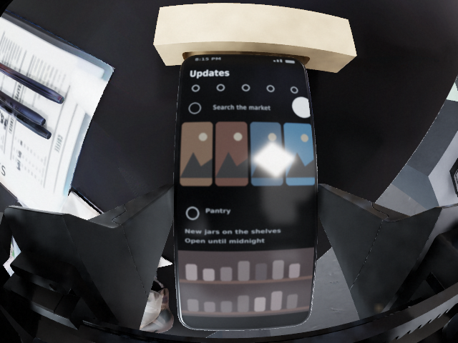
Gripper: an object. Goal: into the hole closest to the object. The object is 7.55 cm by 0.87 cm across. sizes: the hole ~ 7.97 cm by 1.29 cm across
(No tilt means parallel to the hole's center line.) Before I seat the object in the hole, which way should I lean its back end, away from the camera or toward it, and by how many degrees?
Away from the camera, by 7 degrees.
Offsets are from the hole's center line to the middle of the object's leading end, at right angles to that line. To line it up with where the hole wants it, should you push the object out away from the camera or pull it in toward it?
Push out
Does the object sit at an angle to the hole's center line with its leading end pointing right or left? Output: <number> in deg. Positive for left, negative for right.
1
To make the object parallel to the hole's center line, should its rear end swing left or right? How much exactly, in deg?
Left, 1°
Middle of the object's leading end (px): (244, 56)
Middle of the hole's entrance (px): (247, 56)
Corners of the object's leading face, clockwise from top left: (188, 53), (298, 56), (295, 63), (190, 61)
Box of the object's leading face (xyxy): [188, 53, 298, 63]
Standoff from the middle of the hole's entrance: 1.3 mm
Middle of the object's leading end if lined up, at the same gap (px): (247, 58)
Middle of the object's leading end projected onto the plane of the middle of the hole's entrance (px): (243, 54)
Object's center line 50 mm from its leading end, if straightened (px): (245, 136)
